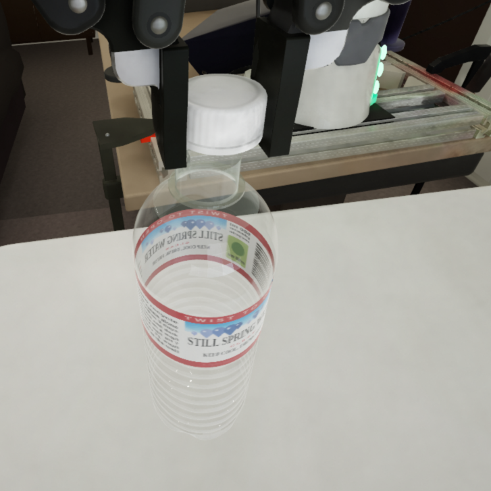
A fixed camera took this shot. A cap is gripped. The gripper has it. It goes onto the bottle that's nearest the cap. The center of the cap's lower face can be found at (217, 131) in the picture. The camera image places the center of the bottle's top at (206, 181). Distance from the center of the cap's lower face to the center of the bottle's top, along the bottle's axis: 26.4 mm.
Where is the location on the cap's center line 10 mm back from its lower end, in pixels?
(219, 103)

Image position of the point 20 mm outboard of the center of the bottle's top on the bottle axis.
(208, 137)

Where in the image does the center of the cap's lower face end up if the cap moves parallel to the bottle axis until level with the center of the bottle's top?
(214, 193)

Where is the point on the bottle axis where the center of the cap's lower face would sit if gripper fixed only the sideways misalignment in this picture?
(209, 121)

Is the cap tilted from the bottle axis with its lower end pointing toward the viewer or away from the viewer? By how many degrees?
0°

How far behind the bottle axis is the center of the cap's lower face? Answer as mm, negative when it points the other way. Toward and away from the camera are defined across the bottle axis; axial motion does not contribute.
-6.8

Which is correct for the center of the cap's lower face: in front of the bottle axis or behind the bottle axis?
in front

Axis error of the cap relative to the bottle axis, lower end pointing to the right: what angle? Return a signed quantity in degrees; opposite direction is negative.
-1

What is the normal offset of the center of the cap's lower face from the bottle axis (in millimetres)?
7.5

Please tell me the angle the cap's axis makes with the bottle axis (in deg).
1
